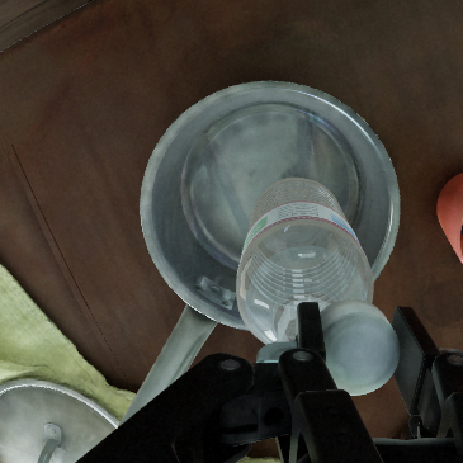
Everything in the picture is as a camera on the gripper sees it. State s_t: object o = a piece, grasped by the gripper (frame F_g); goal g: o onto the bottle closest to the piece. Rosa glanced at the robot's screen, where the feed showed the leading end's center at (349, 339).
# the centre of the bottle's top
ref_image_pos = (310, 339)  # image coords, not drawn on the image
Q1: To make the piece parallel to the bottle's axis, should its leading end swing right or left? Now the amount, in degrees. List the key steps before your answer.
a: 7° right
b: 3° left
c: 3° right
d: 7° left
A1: Leading end at (349, 339)
10 mm back along its center line: (354, 349)
If it were straight, that would be at (353, 352)
The difference has a component of 1.5 px right
At about 2.95 px/mm, that's 1.5 / 2.95 = 0.5 mm
Its tail end leans asin(0.5 / 10) = 3° that way, so its leading end points left
So: c
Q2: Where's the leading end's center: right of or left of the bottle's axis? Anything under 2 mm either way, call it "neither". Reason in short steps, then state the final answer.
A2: Leading end at (349, 339), bottle at (310, 339)
Gap along the axis ≈ 9.4 mm
Pushed straight on, it lands at (346, 327)
Its miss has a component of 38.0 px right
Scale that way ≈ 2.67 px/mm
Offset = 38.0 / 2.67 = 14.2 mm
So: right
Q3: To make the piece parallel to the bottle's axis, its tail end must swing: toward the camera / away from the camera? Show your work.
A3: Leading end at (349, 339)
10 mm back along its center line: (354, 349)
If it were straight, that would be at (353, 352)
The difference has a component of 3.2 px toward the camera
At about 2.56 px/mm, that's 3.2 / 2.56 = 1.2 mm
Its tail end leans asin(1.2 / 10) = 7° that way, so its leading end points away from the camera
So: away
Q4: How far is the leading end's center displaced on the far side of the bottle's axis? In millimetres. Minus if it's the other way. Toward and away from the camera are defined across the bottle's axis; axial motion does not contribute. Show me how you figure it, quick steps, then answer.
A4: Leading end at (349, 339), bottle at (310, 339)
Gap along the axis ≈ 9.4 mm
Pushed straight on, it lands at (346, 327)
Its miss has a component of 5.3 px toward the camera
Scale that way ≈ 2.37 px/mm
Offset = 5.3 / 2.37 = 2.2 mm
So: -2.2
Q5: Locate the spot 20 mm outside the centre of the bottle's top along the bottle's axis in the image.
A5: (313, 366)
